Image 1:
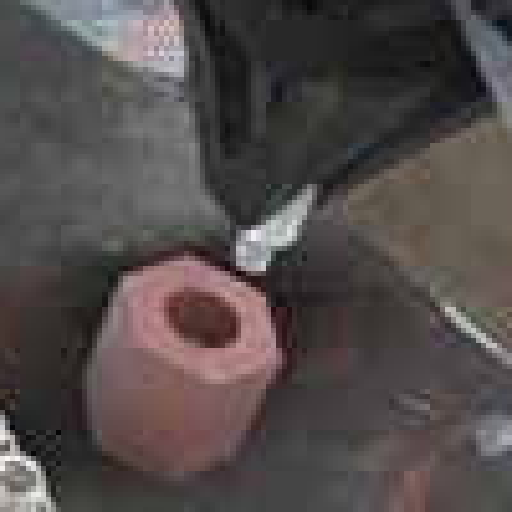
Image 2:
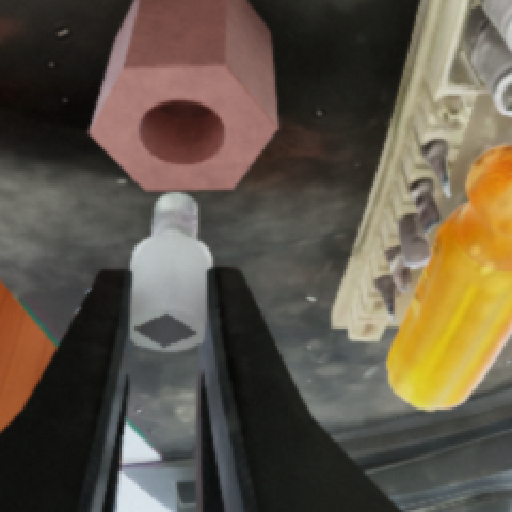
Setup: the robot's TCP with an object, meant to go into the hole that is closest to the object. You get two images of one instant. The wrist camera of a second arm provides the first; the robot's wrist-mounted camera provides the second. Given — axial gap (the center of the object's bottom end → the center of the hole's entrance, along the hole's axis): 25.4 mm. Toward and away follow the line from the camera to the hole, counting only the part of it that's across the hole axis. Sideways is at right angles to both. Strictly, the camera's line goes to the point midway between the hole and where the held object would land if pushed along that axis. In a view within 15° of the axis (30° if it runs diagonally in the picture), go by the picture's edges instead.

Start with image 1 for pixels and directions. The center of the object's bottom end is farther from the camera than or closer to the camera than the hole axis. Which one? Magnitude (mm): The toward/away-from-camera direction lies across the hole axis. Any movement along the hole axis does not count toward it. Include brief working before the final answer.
Image 1: leading end at (249, 260), hole at (201, 317)
Image 2: leading end at (176, 206), hole at (181, 133)
Let g be the gap along the axis, d the offset away from image 1's camera, and s the offset to the right in image 1
s ≈ 4.0 mm
In image 1 it looks 15.0 mm out along the axis: 0.72 g + 0.7 d - 0.01 s = 15.0
In image 2 it looks 0.5 mm across the axis (right is positive): -0.73 d - 0.68 s = 0.5
Solving: g = 25.2 mm, d = -4.4 mm
Final answer: 4.4 mm closer
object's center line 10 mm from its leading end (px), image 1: (264, 228)
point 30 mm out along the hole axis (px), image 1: (243, 224)
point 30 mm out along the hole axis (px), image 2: (168, 249)
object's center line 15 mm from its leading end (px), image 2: (170, 277)
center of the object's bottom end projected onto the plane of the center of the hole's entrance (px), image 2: (186, 110)
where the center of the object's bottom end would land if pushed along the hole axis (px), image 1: (213, 339)
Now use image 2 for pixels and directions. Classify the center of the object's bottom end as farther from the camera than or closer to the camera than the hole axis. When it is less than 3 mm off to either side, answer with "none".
closer
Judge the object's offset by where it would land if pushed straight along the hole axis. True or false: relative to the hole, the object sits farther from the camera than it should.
False
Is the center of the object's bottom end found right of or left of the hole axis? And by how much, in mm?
0.5 mm right
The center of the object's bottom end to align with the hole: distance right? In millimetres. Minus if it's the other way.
-0.5
